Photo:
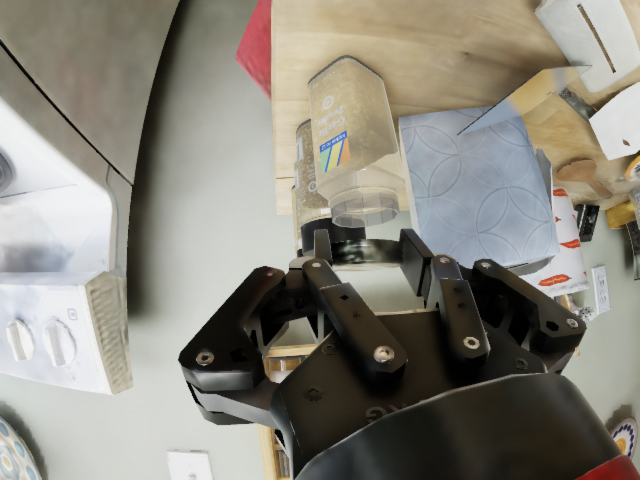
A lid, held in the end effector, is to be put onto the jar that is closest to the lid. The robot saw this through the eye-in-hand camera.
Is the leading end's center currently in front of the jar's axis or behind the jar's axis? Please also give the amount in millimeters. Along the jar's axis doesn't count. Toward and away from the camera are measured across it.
Behind, 2.7 mm

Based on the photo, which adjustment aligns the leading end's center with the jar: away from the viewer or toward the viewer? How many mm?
Toward, 2.7 mm

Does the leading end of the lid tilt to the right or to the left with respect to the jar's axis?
Right

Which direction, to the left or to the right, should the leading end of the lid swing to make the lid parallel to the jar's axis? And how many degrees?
Left, 3 degrees

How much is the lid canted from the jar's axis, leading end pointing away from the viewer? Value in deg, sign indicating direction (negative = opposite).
-1
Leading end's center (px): x=363, y=246
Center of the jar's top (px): x=365, y=218
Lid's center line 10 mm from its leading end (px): x=364, y=264
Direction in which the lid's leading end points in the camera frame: [-0.02, -0.98, 0.20]
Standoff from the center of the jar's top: 15.4 mm
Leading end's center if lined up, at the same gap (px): x=368, y=245
